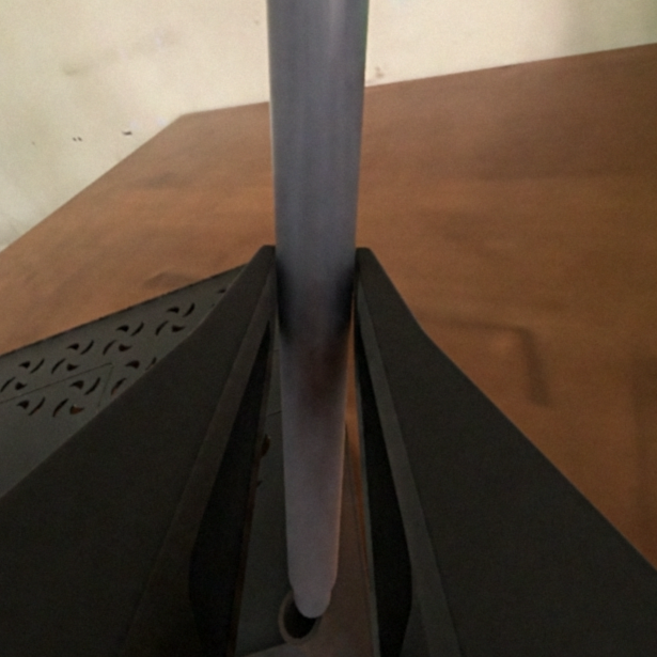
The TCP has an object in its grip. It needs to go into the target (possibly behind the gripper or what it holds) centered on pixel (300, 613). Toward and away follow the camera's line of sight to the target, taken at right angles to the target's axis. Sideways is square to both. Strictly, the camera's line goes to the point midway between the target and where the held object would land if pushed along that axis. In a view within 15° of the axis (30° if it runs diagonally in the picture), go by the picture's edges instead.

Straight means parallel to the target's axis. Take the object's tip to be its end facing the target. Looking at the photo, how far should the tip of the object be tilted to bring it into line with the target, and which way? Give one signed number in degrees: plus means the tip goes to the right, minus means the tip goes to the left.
13°
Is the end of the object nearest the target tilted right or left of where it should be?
left
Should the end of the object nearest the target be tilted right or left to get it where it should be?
right
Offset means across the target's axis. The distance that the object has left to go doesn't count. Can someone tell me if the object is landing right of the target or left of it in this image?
It's landing right of it.
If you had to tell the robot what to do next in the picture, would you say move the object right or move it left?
I'd say move it left.
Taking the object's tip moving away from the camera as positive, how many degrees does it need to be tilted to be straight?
-19°
